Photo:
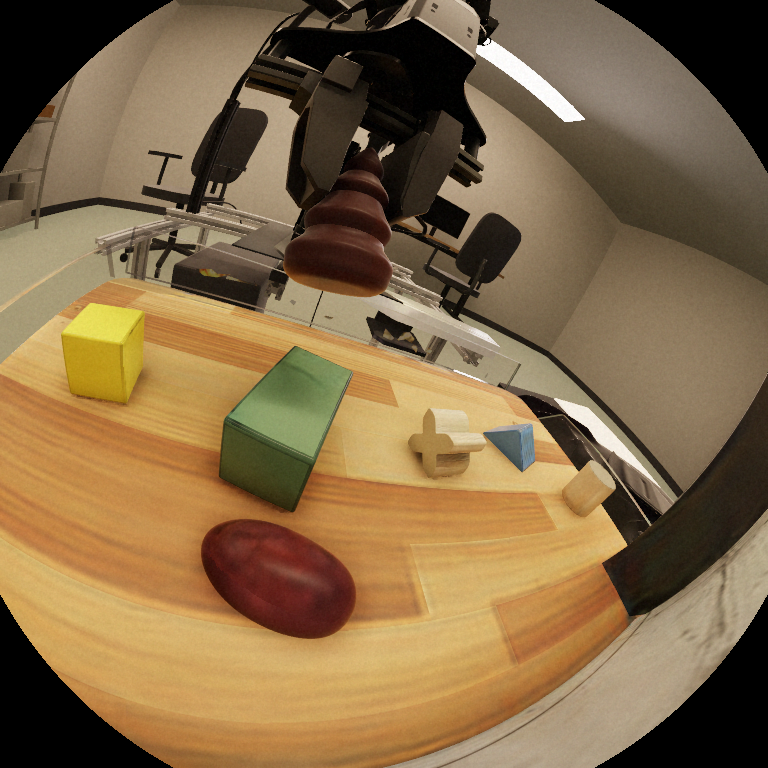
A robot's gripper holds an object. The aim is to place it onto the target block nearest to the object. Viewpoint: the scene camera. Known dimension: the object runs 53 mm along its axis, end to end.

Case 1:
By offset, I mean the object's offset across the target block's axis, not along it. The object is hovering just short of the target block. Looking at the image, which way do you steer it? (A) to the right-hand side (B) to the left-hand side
A

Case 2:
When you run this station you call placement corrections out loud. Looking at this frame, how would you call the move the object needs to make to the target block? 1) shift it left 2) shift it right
2

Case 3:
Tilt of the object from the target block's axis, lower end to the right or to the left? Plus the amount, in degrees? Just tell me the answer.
9° right

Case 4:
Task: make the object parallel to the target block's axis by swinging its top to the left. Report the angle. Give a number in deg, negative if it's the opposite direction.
-9

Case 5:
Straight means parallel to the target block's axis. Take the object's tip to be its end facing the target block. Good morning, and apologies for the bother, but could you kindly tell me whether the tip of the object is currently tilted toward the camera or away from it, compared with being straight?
Toward
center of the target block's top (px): (301, 389)
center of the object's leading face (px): (332, 286)
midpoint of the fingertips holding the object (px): (349, 211)
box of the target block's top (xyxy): [221, 343, 355, 463]
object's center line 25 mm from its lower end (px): (351, 213)
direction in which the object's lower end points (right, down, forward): [-0.21, 0.97, 0.11]
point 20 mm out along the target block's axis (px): (318, 341)
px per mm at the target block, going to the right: 2.8
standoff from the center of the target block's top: 38.8 mm
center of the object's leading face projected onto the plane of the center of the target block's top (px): (295, 388)
